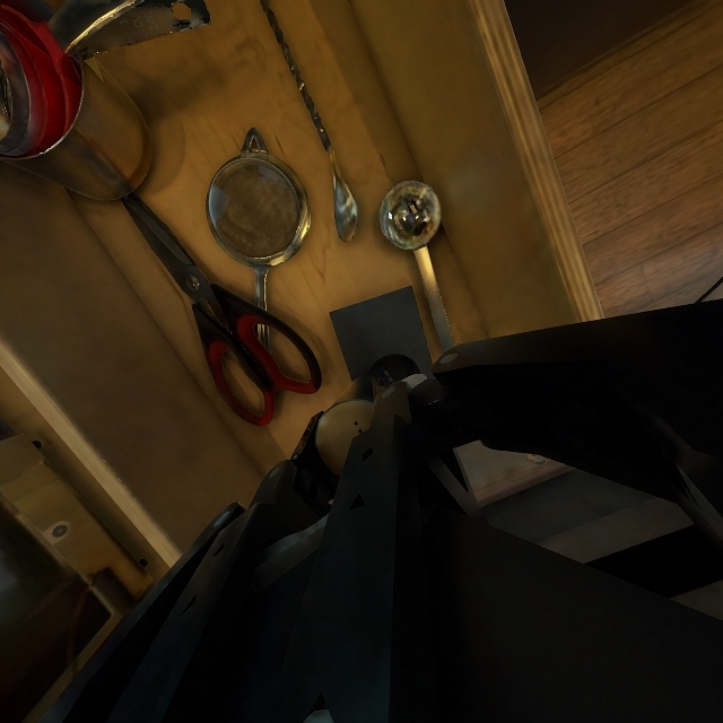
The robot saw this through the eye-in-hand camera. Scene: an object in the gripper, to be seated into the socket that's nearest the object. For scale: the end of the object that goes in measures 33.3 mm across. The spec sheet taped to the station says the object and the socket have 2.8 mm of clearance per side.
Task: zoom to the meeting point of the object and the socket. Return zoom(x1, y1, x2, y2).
zoom(270, 300, 460, 490)
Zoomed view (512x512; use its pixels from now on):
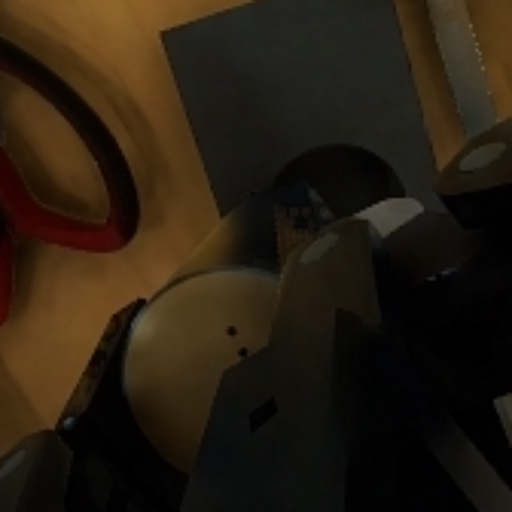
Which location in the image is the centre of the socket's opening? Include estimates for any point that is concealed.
(336, 214)
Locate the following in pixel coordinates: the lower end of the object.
(279, 248)
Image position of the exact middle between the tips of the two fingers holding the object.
(242, 288)
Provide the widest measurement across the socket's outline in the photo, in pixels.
145
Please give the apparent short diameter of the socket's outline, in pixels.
137
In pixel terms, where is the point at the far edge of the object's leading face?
(294, 307)
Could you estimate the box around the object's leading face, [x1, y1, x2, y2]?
[218, 186, 342, 308]
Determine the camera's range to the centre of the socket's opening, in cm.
16.9 cm
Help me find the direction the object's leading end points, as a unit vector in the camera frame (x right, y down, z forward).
[0.12, -0.09, 0.99]
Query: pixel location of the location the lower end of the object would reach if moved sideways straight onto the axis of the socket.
(338, 219)
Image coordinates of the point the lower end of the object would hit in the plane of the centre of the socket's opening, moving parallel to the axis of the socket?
(278, 243)
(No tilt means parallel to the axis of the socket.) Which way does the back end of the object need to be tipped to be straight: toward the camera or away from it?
The back end needs to be tipped away from the camera.
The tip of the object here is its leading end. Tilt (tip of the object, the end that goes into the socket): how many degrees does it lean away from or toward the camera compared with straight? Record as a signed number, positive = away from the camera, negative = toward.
7.1°
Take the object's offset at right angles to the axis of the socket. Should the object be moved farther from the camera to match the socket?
No
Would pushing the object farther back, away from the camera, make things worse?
Yes
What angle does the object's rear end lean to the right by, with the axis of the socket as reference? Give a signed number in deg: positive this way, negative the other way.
-3.9
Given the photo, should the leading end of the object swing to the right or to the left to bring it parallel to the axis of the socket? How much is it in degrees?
3.9° left
